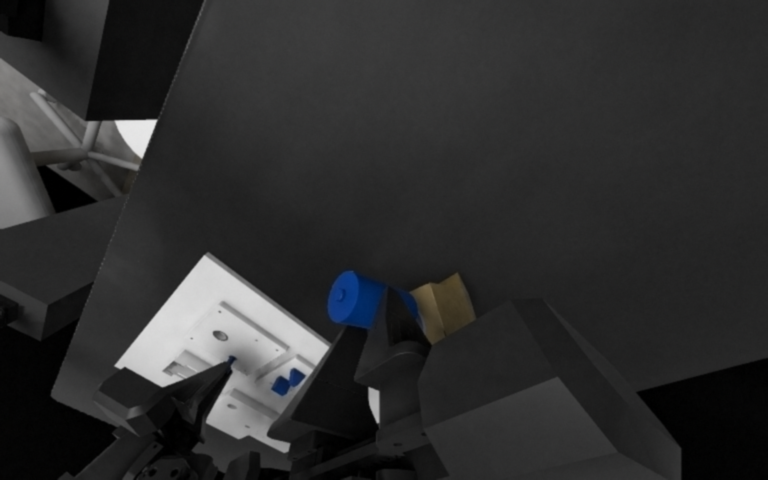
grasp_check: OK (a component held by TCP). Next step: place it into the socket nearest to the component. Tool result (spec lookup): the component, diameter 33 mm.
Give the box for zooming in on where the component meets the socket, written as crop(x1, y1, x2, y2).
crop(330, 230, 480, 380)
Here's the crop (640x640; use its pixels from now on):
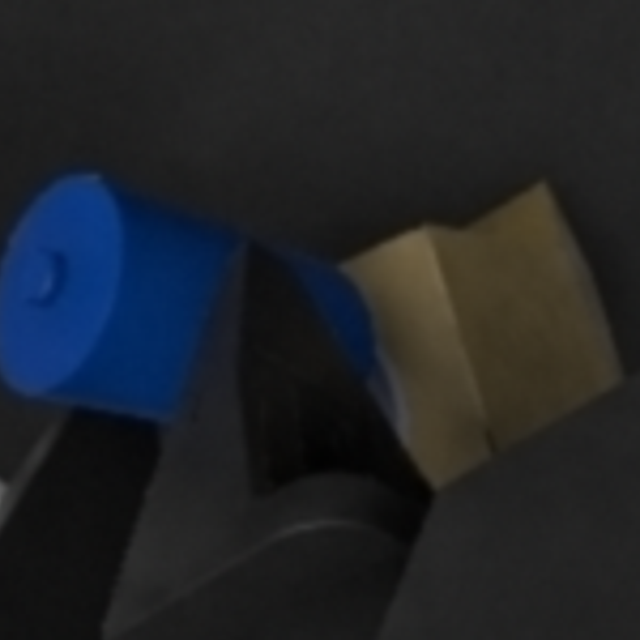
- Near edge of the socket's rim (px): (399, 419)
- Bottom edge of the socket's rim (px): (327, 521)
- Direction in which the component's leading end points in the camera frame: [0.71, 0.38, 0.60]
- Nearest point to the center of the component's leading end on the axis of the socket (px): (294, 420)
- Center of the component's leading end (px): (306, 351)
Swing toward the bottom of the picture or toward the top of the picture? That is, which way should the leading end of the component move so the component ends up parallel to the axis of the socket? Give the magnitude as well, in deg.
9.7° up
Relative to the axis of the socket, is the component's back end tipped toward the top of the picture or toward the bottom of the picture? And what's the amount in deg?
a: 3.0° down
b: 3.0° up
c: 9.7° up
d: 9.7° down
c
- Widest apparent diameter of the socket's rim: 198 px
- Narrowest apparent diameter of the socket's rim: 142 px
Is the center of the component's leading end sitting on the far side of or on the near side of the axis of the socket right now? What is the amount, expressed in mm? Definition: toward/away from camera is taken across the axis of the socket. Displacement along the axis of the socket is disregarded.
3.4 mm to the near side
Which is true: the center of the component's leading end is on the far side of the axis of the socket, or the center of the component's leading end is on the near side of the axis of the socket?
Near side
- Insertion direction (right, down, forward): [0.70, 0.23, 0.68]
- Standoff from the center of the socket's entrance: 8.2 mm
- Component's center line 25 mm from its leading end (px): (209, 323)
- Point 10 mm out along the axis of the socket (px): (288, 421)
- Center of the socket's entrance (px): (322, 419)
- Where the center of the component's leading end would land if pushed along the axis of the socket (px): (333, 351)
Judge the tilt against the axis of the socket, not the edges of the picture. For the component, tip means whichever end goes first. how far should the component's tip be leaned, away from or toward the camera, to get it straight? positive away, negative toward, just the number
+1.5°
